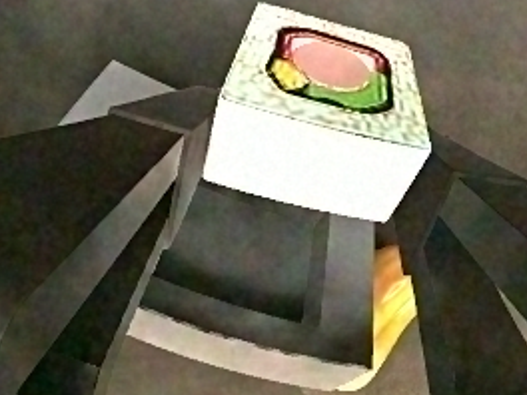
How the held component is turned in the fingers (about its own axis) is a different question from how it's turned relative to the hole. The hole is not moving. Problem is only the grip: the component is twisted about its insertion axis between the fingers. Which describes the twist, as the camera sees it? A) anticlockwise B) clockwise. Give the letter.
B

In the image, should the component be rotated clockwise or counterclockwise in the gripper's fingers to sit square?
counterclockwise

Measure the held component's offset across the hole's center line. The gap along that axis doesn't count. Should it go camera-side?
Yes.

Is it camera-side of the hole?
No.

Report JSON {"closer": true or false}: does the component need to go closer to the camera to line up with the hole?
{"closer": true}

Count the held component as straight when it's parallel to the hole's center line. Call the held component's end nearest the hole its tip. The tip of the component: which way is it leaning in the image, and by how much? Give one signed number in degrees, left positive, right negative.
-6°
